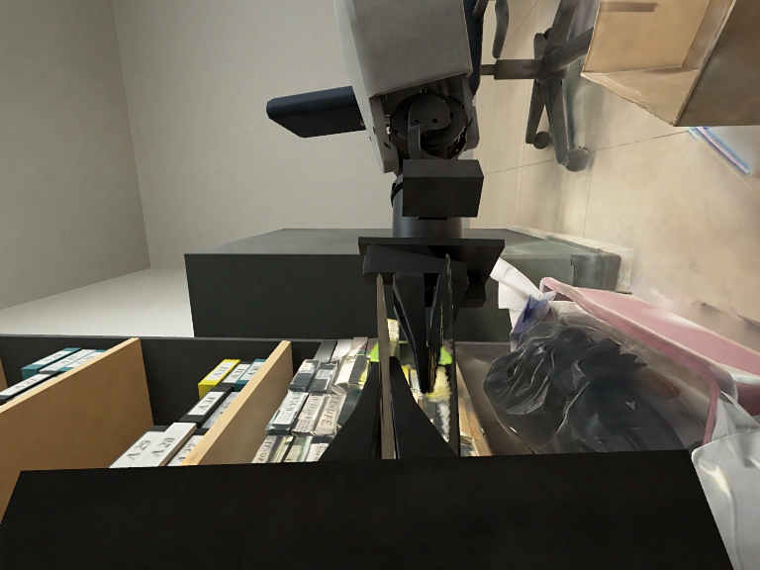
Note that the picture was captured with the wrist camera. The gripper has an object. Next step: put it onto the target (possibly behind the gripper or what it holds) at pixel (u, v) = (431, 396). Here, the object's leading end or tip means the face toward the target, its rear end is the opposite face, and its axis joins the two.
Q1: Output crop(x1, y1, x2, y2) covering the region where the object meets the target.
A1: crop(210, 100, 650, 540)
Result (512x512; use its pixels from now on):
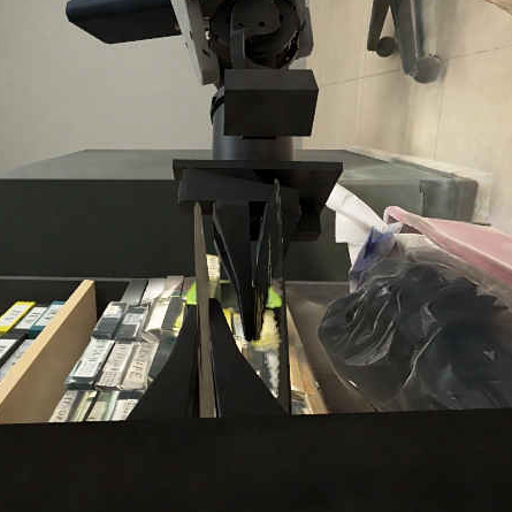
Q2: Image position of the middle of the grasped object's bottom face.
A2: [210, 336]
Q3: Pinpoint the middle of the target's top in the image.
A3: [257, 344]
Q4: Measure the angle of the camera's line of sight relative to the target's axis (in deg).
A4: 85°
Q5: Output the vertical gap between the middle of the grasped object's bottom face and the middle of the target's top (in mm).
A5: 23 mm
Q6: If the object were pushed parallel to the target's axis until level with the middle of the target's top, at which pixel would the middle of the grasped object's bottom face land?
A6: [255, 337]
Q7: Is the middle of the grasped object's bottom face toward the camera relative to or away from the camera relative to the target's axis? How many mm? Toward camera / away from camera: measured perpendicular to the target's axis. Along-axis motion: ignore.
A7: Can't tell exactly from this view: probably between 0 mm and 28 mm away. A closer look or another angle would help.
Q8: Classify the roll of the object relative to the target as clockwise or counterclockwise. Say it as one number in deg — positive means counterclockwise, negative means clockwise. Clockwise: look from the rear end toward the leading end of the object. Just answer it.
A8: -13
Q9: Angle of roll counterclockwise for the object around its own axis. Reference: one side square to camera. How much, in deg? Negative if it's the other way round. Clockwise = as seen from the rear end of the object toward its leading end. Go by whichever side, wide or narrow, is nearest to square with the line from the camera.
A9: 1
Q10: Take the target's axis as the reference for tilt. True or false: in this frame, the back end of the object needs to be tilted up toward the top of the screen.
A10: True
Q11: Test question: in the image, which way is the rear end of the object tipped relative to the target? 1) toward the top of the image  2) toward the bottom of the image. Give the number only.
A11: 2
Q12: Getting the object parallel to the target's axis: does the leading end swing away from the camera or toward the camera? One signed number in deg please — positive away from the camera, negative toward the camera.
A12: 0
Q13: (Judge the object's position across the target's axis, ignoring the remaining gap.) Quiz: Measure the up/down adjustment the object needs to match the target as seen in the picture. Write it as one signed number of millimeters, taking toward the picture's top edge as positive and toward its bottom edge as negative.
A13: -4 mm
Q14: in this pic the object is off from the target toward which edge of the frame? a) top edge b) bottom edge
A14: a
